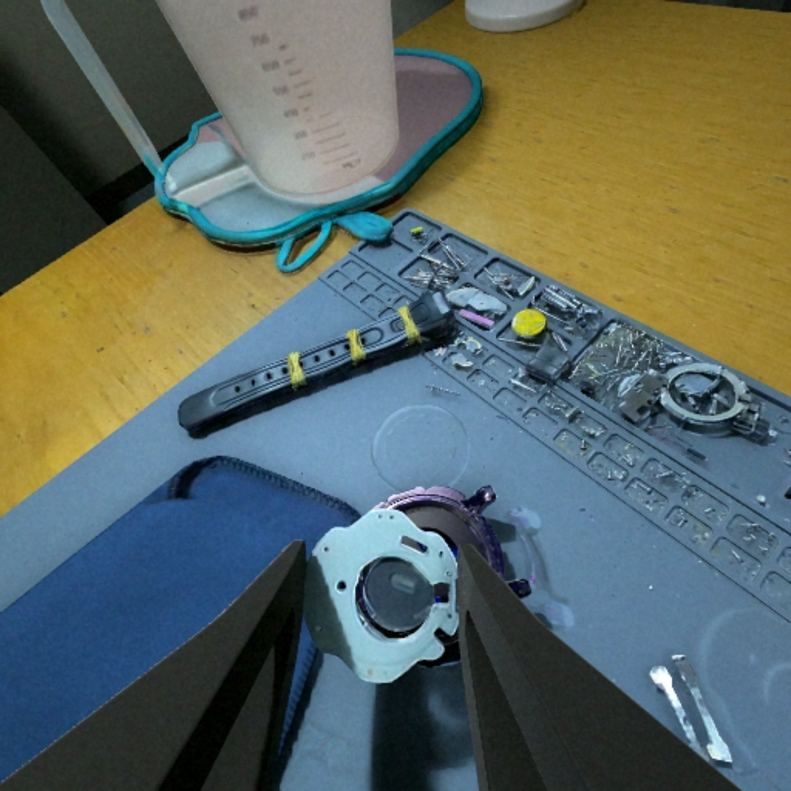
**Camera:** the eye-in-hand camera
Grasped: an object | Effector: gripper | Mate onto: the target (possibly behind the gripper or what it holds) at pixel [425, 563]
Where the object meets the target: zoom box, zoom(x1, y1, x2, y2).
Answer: zoom(220, 451, 560, 791)
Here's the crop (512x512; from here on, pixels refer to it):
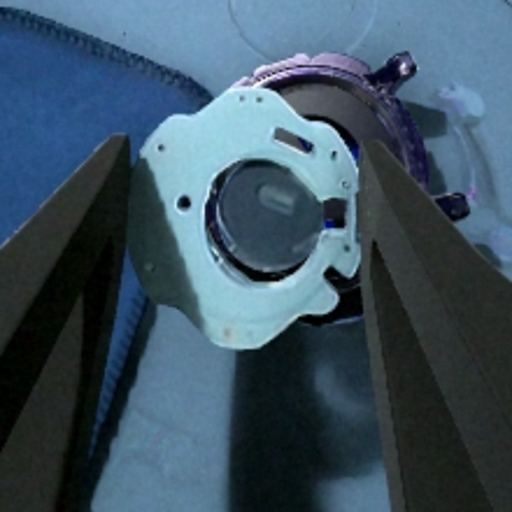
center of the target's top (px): (310, 169)
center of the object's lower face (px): (245, 208)
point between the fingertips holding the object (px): (244, 165)
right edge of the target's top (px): (399, 166)
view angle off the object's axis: 8.1 degrees
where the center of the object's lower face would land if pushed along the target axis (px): (277, 227)
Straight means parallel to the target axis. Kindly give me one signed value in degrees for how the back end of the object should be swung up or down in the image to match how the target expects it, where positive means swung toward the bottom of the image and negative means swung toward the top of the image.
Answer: -14.3°
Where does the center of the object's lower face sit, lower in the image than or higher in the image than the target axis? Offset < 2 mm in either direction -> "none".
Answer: lower
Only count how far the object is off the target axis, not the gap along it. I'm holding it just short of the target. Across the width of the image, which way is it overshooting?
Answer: To the left.
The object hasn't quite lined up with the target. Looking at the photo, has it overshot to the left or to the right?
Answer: It has overshot to the left.
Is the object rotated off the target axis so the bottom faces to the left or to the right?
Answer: left
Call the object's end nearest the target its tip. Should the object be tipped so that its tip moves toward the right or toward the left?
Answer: Its tip should move toward the right.
